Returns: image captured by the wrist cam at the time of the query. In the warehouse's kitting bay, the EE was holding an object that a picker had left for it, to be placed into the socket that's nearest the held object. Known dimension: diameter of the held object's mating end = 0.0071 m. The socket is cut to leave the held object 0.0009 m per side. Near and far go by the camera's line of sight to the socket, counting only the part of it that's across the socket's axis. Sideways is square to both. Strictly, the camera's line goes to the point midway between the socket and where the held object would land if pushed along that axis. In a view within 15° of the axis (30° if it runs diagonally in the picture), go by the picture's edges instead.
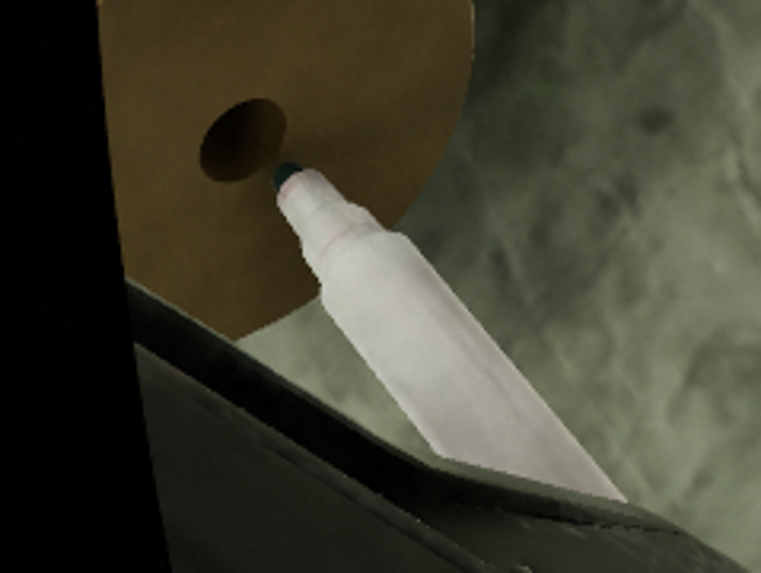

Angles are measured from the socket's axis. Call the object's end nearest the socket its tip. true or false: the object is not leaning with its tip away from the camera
false

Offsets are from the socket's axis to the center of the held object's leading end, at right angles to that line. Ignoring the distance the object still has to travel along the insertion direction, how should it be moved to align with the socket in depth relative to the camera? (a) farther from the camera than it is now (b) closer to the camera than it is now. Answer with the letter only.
b

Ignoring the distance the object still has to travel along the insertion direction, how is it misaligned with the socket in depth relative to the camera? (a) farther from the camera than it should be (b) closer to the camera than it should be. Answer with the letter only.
a

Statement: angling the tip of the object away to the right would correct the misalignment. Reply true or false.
false

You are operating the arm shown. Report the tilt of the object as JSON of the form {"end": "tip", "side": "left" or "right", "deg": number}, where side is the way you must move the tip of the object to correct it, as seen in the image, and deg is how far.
{"end": "tip", "side": "left", "deg": 2}

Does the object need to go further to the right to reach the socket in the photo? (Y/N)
N

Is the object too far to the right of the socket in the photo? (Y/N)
Y
